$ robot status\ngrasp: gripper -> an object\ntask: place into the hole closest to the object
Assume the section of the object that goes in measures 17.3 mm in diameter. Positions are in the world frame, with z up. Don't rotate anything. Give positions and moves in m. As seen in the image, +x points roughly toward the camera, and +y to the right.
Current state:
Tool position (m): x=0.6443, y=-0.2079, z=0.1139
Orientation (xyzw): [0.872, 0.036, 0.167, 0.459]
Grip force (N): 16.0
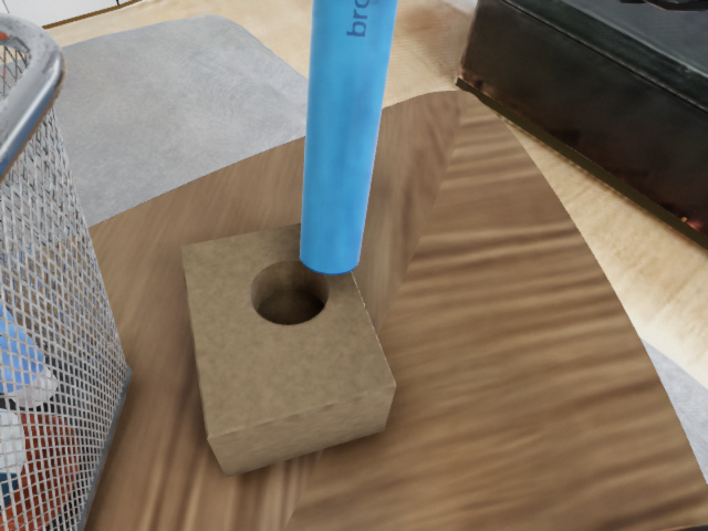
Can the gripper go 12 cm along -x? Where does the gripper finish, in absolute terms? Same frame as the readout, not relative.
x=0.5243, y=-0.2079, z=0.1139
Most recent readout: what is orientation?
[0.872, 0.036, 0.167, 0.459]
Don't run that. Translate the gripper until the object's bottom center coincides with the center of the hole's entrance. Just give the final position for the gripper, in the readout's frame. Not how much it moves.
x=0.6511, y=-0.2192, z=0.1065
